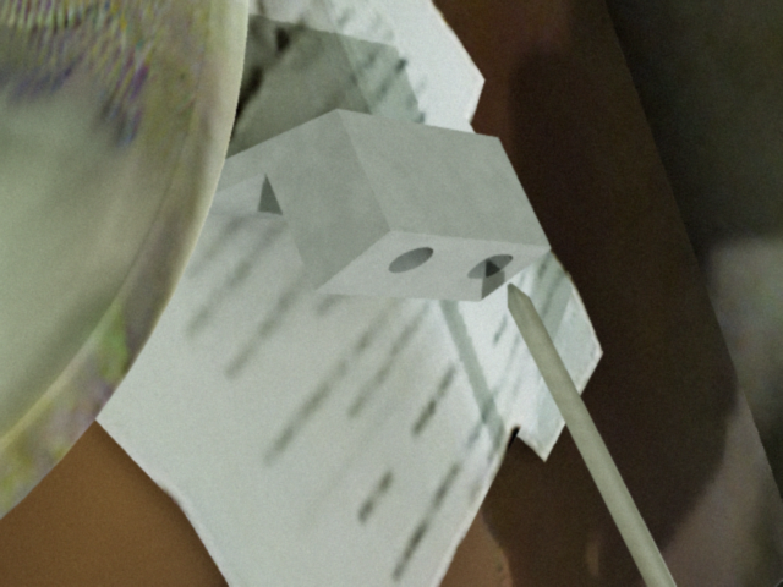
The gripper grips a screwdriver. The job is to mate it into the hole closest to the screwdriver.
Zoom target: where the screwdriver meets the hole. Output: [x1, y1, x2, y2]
[400, 190, 600, 390]
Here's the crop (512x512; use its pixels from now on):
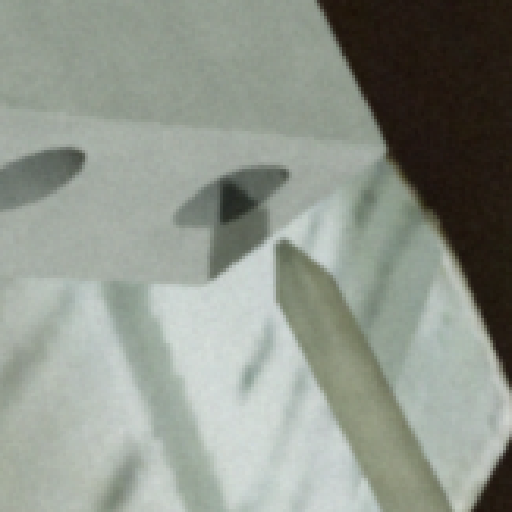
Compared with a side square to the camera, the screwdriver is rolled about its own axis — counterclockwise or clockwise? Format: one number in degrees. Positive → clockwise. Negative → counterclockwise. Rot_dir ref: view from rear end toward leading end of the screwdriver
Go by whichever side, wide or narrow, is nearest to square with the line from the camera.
-32
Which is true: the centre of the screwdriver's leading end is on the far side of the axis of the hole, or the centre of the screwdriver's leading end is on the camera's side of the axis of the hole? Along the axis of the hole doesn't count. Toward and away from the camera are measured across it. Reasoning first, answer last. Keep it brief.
Leading end at (280, 240), hole at (231, 197)
Gap along the axis ≈ 7.2 mm
Pushed straight in, it lands at (249, 173)
Its miss has a component of 13.7 px towards the camera
Scale that way ≈ 3.8 px/mm
Offset = 13.7 / 3.8 = 3.6 mm
So: Camera's side
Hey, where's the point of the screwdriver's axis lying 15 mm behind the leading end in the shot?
(351, 380)
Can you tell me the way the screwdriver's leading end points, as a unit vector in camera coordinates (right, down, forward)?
[-0.40, -0.84, 0.37]
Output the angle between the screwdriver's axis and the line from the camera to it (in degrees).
70 degrees
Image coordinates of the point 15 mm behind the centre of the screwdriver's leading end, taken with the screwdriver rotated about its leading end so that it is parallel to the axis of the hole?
(347, 383)
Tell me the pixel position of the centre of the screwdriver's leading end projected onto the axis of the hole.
(262, 263)
